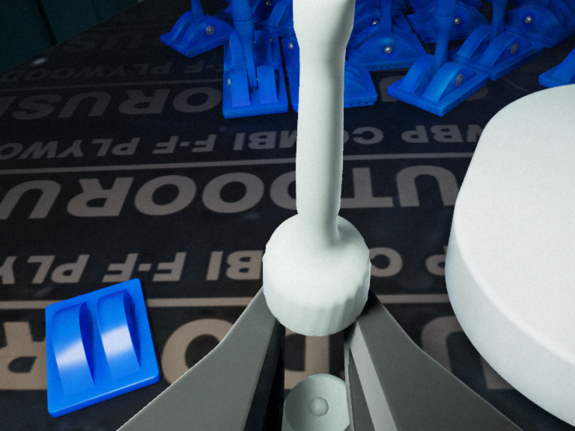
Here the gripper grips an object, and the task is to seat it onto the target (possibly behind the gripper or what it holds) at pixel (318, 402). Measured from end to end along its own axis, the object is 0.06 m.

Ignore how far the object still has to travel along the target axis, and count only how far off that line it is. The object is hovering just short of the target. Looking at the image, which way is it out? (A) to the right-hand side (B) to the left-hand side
A

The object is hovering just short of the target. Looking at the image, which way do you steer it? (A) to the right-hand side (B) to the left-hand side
B

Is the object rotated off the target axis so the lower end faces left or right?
Left

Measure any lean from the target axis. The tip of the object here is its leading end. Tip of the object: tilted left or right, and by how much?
Left by 2°

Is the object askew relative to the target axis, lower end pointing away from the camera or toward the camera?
Away

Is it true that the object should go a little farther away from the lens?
No

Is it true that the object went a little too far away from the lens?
Yes
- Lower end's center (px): [315, 286]
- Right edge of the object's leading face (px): [368, 284]
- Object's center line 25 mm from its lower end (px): [318, 209]
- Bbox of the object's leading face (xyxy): [263, 241, 368, 337]
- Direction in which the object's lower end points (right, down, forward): [0.03, 0.53, 0.85]
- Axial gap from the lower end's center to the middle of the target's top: 2.6 cm
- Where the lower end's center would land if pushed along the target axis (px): [321, 369]
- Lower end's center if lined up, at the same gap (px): [311, 322]
